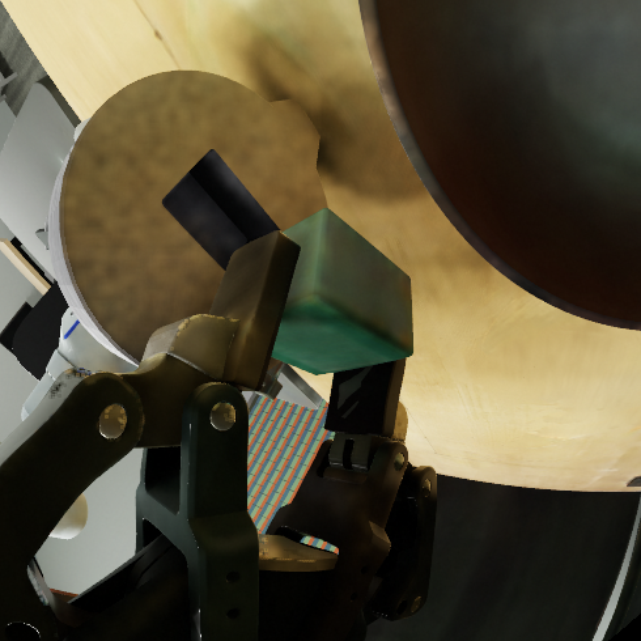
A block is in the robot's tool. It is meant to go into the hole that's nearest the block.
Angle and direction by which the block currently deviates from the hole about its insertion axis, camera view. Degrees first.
11.7° counterclockwise
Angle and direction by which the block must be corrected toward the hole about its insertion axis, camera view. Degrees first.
11.7° clockwise
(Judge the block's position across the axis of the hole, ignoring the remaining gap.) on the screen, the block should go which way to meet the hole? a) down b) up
b
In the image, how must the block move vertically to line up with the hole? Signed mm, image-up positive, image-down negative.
+34.8 mm
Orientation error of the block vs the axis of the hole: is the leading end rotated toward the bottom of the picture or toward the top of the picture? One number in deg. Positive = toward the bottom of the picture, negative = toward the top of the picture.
+14.6
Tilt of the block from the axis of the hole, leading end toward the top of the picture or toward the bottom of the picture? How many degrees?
down, 14.6°
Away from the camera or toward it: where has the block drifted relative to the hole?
Away from it
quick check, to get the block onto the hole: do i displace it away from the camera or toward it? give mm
toward the camera, 1.4 mm
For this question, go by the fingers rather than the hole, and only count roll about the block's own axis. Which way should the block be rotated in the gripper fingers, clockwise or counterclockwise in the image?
Clockwise
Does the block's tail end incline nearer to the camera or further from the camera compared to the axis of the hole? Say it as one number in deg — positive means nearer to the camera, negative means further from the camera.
-2.7
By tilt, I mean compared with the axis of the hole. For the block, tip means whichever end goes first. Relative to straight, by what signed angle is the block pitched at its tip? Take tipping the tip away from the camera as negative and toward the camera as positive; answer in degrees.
+2.7°
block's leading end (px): (276, 319)
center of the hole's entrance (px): (228, 219)
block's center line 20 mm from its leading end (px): (324, 303)
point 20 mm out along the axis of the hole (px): (265, 208)
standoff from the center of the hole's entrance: 17.8 mm
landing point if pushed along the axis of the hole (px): (242, 317)
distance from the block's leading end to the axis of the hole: 34.8 mm
